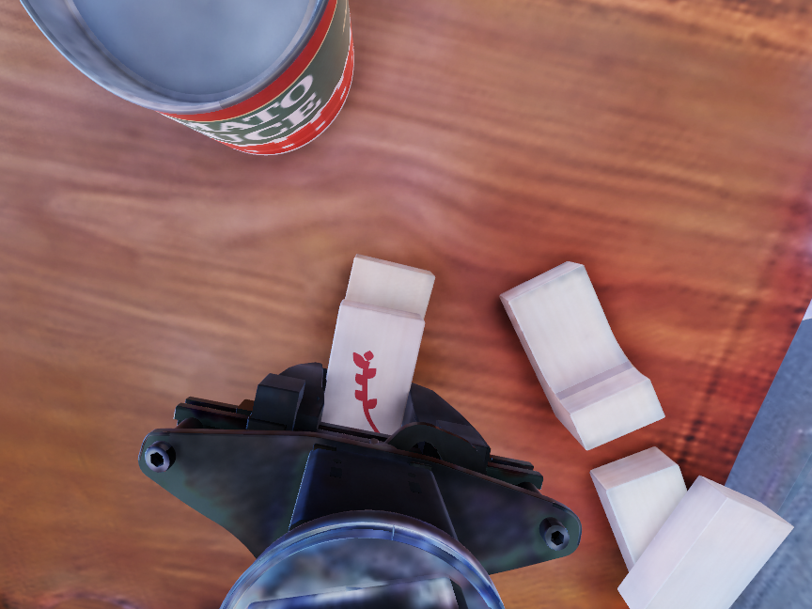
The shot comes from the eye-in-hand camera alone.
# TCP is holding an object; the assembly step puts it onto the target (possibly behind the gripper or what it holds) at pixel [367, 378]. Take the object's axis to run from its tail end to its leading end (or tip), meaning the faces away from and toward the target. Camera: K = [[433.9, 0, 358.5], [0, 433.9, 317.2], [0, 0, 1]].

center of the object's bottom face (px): (365,383)
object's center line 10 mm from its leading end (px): (365,392)
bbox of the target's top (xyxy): [304, 255, 437, 487]
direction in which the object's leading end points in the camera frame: [0.02, -0.18, 0.98]
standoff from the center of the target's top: 4.0 mm
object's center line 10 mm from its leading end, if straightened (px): (365,393)
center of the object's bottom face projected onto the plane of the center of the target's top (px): (365,379)
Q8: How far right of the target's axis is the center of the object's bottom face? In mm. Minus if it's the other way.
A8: -0.5
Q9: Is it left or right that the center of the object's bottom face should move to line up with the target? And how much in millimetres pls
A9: right, 0.5 mm
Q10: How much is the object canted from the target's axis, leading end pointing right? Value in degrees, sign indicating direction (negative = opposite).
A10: -1
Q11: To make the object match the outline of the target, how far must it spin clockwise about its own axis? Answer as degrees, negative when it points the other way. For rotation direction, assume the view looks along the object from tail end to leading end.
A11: 2
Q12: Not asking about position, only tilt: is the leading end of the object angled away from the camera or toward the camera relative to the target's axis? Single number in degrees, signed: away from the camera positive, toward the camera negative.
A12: 3
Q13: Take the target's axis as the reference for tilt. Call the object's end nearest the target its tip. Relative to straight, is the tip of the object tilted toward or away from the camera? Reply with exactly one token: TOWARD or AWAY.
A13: AWAY
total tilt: 3 deg
